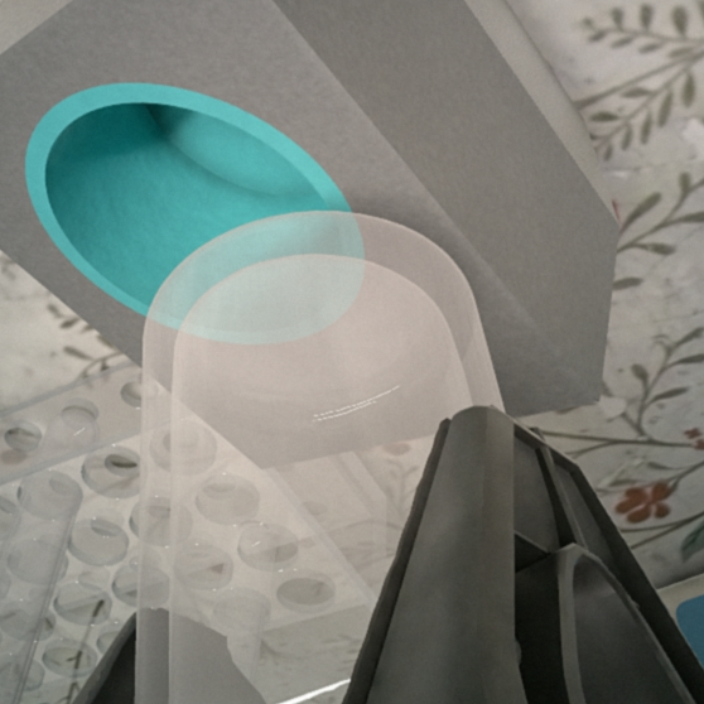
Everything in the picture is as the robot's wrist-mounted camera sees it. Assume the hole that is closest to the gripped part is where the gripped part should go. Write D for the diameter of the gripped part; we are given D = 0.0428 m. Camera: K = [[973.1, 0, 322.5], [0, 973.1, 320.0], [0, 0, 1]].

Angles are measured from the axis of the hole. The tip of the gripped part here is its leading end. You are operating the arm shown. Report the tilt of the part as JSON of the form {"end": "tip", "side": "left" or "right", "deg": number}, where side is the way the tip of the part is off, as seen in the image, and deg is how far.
{"end": "tip", "side": "left", "deg": 19.4}
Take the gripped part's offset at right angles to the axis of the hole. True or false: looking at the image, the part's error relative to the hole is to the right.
True
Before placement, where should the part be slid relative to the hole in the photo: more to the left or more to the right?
It should be slid more to the left.
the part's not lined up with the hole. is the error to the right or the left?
to the right
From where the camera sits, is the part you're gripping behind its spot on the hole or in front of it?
In front
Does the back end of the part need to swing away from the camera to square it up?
Yes
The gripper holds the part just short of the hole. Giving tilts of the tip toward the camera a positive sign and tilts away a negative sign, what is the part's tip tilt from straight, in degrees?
-8.4°
